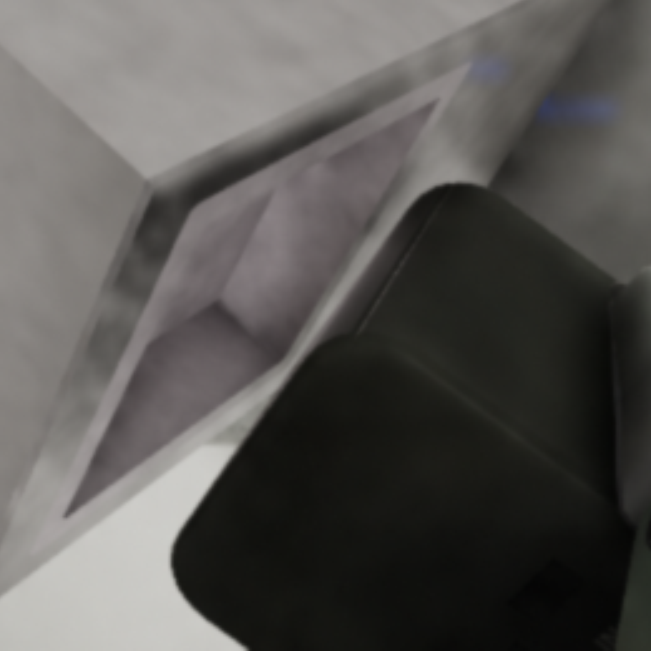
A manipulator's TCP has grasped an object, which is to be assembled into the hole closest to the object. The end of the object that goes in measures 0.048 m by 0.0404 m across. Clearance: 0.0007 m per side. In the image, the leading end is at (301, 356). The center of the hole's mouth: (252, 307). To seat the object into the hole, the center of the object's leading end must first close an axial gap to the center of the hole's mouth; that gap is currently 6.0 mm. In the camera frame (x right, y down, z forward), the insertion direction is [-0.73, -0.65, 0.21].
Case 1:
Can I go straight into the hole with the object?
Not yet. Swing the object's tail end 7° toward the bottom of the picture and 12° nearer to the camera, pivoting on its leading end. Turn it 8° anticlockwise, as seen from its tail end. Move the object 9.4 mm nearer to the camera. Then slide it straight in.

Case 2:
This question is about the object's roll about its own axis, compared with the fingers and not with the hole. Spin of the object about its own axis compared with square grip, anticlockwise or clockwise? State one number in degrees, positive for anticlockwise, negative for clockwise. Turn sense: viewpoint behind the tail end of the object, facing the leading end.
1
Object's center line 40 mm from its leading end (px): (570, 550)
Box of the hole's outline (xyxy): [61, 94, 442, 521]
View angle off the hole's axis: 75°
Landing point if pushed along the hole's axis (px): (265, 322)
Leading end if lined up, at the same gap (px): (290, 343)
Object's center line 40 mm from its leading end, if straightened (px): (555, 591)
